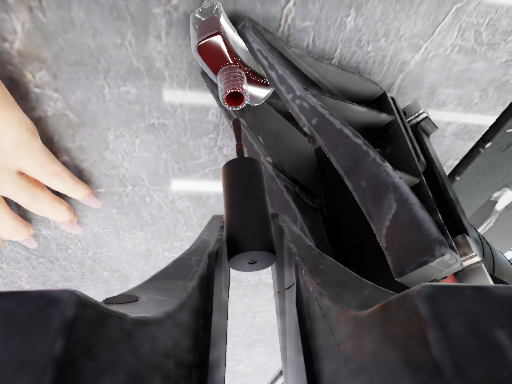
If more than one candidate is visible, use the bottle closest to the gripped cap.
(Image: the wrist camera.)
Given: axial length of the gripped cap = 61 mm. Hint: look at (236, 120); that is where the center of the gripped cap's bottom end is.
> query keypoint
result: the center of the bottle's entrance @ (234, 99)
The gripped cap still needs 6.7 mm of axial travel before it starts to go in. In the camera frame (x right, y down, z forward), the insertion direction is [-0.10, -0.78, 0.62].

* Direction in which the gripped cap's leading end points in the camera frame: [-0.11, -0.81, 0.57]
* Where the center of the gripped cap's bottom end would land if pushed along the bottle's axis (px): (235, 108)
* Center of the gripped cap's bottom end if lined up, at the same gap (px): (236, 110)

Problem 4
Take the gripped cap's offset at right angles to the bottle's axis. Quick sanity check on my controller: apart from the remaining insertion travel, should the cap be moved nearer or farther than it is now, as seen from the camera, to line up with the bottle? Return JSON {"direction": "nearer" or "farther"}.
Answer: {"direction": "nearer"}

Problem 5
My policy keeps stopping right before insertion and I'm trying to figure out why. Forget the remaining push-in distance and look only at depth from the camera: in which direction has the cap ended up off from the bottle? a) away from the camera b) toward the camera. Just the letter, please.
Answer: a

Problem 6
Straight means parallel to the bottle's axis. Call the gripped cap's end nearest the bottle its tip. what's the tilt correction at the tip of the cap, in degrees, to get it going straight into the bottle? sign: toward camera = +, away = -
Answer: -3°

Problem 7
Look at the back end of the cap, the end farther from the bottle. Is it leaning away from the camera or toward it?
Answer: Away

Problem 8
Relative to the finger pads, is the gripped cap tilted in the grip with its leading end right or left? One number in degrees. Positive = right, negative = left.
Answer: -4
